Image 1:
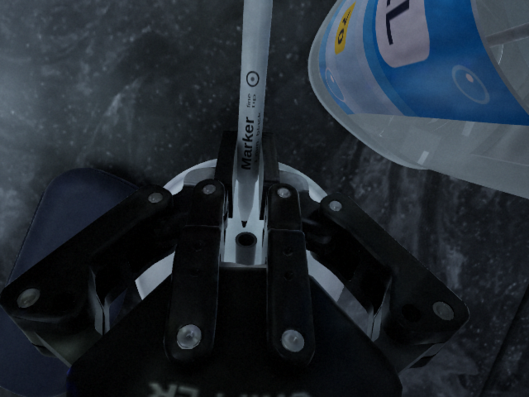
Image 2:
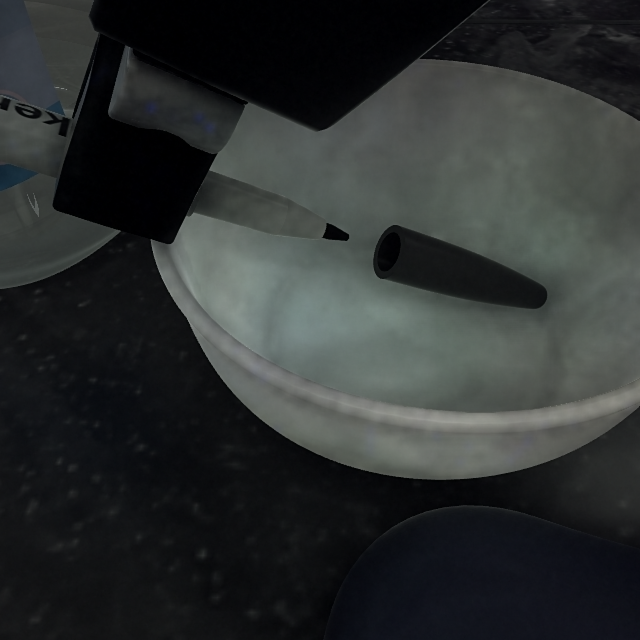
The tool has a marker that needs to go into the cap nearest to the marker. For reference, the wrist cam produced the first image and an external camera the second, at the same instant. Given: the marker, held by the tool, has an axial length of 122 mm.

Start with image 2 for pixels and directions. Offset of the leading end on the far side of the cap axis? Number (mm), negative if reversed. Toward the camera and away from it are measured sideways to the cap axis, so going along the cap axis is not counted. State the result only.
-2.2
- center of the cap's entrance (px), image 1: (246, 239)
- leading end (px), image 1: (243, 227)
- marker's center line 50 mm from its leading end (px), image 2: (116, 164)
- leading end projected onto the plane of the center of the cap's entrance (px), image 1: (243, 241)
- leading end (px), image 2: (349, 238)
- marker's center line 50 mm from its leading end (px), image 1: (248, 152)
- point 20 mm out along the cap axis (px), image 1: (247, 215)
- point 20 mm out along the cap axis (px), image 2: (312, 228)
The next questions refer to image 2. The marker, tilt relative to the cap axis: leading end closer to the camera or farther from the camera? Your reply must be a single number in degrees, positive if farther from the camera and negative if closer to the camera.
-1
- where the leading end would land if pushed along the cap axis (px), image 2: (394, 251)
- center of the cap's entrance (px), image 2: (388, 251)
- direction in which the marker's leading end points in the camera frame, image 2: [0.88, 0.21, 0.43]
